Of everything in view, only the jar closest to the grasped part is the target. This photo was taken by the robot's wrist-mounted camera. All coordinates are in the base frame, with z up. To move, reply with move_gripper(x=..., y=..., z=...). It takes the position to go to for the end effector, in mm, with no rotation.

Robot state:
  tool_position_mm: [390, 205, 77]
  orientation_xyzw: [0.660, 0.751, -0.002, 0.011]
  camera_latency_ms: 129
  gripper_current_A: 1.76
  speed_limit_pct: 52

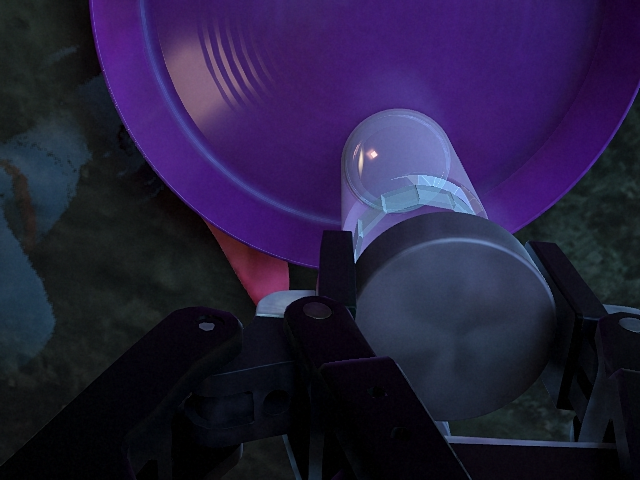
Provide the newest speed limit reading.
52%
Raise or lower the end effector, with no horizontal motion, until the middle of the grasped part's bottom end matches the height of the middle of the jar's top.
move_gripper(x=390, y=205, z=44)
